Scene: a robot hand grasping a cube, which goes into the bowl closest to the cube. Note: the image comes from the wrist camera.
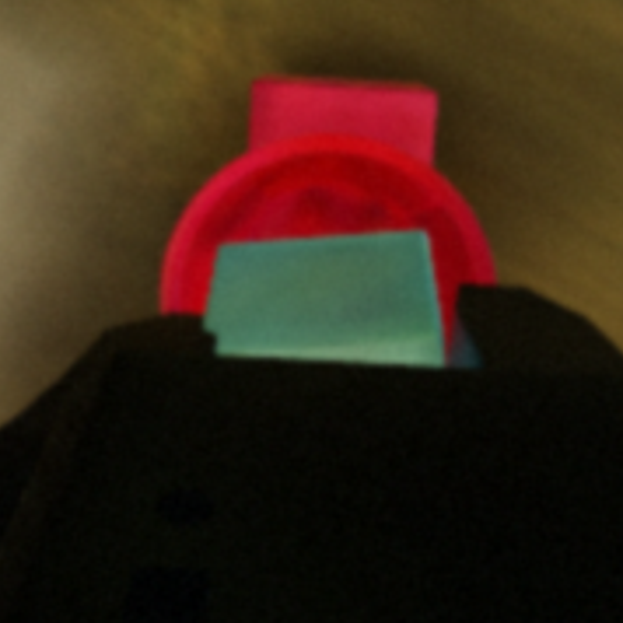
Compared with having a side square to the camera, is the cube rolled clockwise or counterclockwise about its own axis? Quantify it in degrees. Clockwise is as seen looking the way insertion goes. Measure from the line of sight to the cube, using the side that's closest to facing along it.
Counterclockwise, 5°
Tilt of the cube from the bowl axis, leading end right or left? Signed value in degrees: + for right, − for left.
0
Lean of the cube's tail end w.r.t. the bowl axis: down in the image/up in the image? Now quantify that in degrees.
Down, 17°
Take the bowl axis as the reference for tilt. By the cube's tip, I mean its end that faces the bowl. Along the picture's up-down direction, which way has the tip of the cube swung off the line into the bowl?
Upward
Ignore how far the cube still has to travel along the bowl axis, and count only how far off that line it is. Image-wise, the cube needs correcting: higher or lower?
Lower
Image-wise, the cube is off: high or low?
High
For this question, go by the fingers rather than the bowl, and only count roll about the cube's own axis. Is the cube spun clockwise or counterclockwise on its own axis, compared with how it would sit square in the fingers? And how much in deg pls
Counterclockwise, 8°
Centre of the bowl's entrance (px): [327, 302]
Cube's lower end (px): [329, 325]
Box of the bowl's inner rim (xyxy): [176, 151, 479, 446]
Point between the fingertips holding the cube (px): [331, 400]
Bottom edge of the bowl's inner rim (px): [327, 446]
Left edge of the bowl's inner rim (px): [176, 301]
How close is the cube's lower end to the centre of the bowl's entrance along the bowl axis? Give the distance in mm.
Unclear from nearly end-on: probably 18 to 35 mm. A look from the side would settle it.
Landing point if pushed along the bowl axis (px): [328, 272]
